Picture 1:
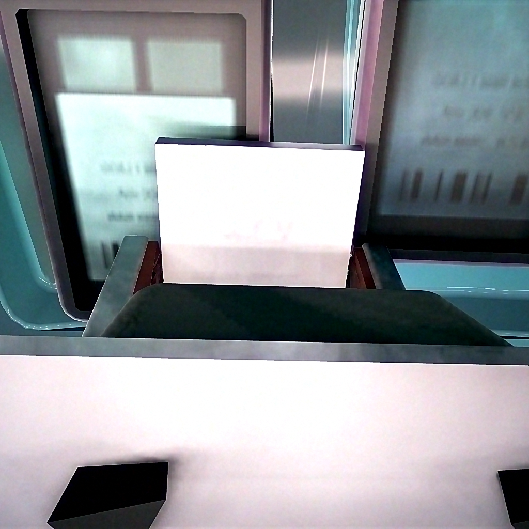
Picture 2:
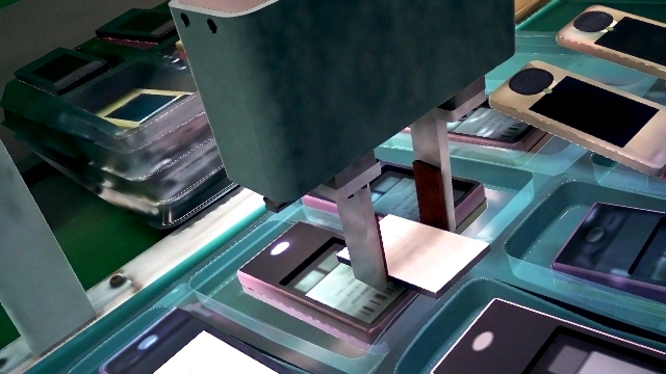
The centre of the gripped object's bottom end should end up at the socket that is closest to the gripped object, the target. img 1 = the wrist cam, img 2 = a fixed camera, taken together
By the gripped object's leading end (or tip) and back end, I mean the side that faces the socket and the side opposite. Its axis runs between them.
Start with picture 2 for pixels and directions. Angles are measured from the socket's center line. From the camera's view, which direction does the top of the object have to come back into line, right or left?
Left
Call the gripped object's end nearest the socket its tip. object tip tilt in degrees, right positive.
-1.9
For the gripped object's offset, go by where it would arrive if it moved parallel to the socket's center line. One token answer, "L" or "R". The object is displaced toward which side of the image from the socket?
R
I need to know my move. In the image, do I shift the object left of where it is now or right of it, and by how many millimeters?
Left of it, 32.4 mm
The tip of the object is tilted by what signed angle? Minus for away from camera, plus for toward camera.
+2.5°
